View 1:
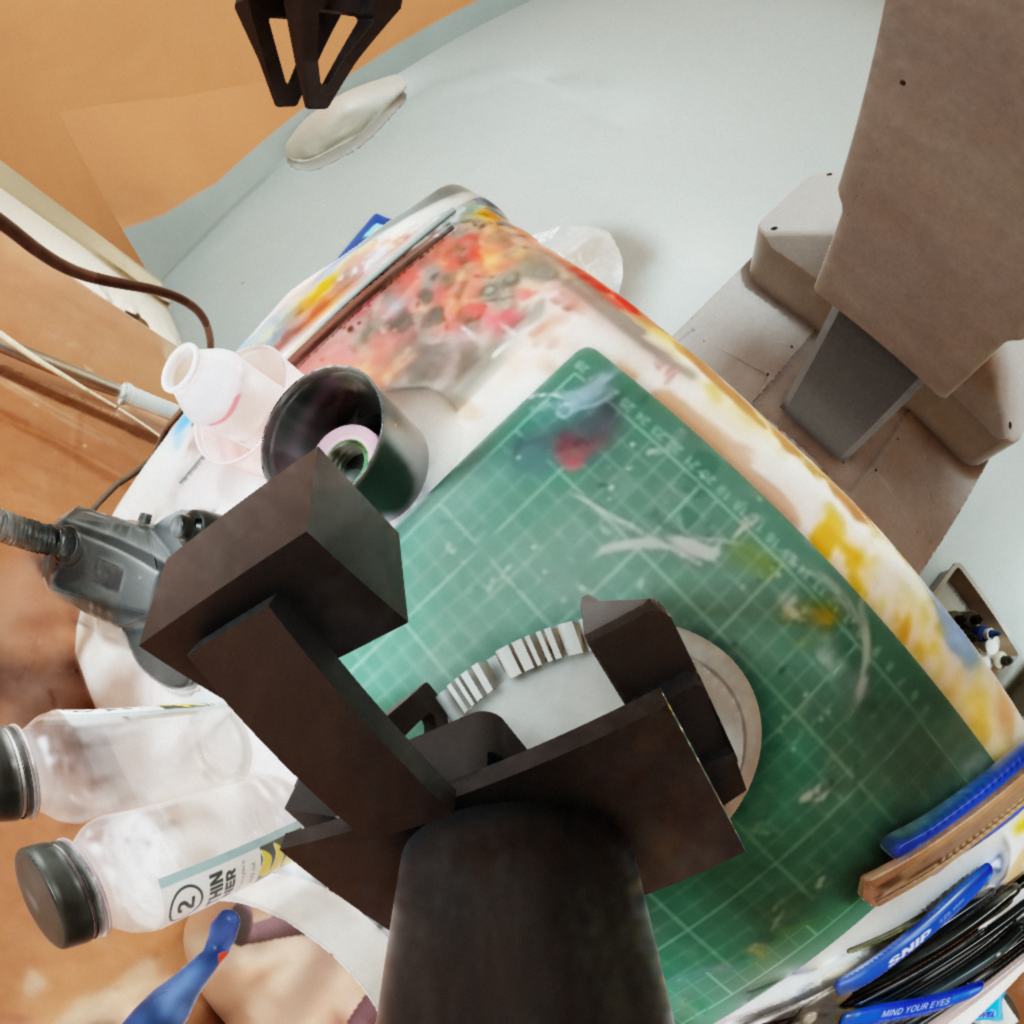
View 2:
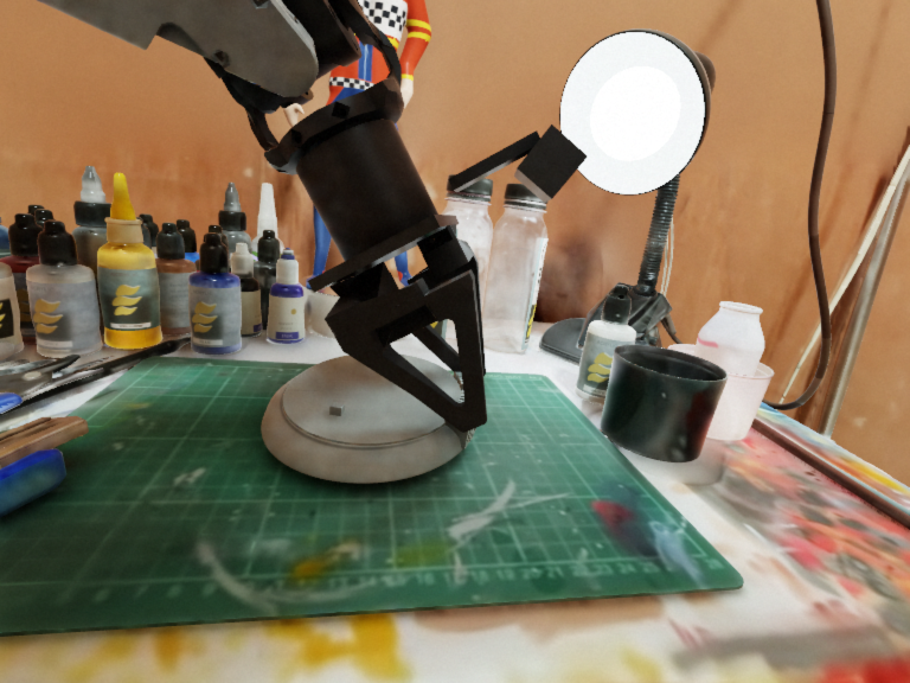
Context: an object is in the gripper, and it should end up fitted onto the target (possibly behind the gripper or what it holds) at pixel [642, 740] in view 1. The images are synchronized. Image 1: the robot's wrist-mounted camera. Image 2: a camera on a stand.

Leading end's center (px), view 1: x=583, y=770
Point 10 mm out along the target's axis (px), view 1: x=642, y=746
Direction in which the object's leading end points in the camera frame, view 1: [0.26, 0.21, 0.94]
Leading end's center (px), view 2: x=377, y=409
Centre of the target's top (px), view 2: x=363, y=437
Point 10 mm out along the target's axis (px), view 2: x=364, y=420
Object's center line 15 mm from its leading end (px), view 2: x=378, y=386
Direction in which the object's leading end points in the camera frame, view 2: [-0.12, 0.95, 0.27]
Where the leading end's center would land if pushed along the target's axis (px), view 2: x=376, y=415
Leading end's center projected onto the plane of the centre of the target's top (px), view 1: x=584, y=767
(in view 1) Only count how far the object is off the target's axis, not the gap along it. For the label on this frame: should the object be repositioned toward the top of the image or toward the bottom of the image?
Top
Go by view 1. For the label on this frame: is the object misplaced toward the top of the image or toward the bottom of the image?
Bottom
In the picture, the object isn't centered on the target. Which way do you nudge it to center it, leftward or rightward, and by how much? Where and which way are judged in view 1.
Rightward, 25 mm
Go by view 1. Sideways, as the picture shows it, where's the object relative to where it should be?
Too far left
